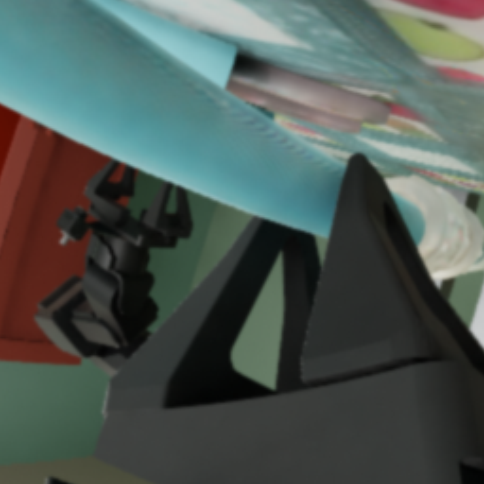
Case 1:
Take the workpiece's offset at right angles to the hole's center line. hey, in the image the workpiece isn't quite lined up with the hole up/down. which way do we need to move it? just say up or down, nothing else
up

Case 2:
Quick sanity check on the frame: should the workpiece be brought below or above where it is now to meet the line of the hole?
Above

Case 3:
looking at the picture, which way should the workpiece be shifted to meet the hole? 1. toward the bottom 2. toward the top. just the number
2

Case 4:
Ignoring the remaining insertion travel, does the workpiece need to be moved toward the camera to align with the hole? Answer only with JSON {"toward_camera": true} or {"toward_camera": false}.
{"toward_camera": false}

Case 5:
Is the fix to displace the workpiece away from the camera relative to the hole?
Yes

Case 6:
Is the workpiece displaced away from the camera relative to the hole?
No

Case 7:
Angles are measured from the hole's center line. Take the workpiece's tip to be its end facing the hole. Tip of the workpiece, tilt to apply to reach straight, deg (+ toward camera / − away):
-6°

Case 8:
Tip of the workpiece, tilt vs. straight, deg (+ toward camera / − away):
6°

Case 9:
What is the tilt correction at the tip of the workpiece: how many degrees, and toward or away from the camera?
6° away from the camera
